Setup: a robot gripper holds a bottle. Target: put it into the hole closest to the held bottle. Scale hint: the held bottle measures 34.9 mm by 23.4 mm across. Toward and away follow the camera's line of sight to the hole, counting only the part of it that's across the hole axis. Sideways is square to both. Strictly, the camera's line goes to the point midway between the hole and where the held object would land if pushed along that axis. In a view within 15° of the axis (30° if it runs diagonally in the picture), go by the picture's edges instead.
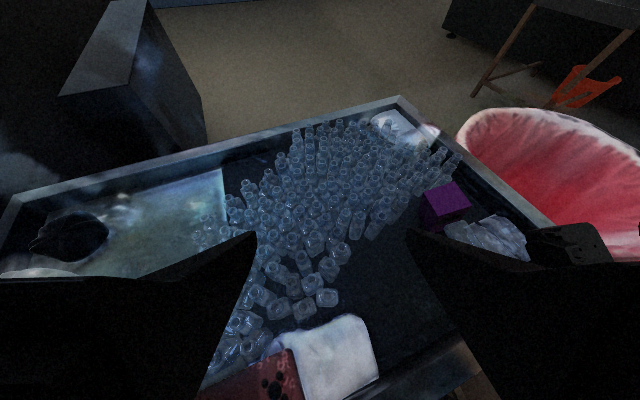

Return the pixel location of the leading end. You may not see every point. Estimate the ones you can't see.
(453, 224)
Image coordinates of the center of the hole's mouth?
(449, 219)
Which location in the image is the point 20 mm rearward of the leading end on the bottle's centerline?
(460, 234)
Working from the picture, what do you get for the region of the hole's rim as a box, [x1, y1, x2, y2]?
[438, 214, 460, 224]
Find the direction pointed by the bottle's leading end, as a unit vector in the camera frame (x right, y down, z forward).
[-0.20, -0.83, 0.53]
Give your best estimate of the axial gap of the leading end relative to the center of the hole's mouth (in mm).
10
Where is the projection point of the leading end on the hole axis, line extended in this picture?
(452, 224)
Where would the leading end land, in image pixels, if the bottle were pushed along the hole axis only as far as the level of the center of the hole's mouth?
(450, 218)
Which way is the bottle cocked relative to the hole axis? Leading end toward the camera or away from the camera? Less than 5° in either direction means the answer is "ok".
ok
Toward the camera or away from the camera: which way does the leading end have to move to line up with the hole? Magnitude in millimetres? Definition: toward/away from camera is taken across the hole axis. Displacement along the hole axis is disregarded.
Can't tell exactly from this view: probably between 22 mm toward and 8 mm away. I'd look again from closer, or from another side.
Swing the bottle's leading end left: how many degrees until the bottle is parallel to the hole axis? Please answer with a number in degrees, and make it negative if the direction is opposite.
0
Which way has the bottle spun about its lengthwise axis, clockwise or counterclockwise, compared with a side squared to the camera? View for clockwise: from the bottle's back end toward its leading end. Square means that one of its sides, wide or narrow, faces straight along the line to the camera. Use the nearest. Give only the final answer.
clockwise
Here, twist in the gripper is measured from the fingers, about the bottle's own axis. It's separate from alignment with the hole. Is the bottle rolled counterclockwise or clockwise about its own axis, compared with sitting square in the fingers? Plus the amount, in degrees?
25° counterclockwise
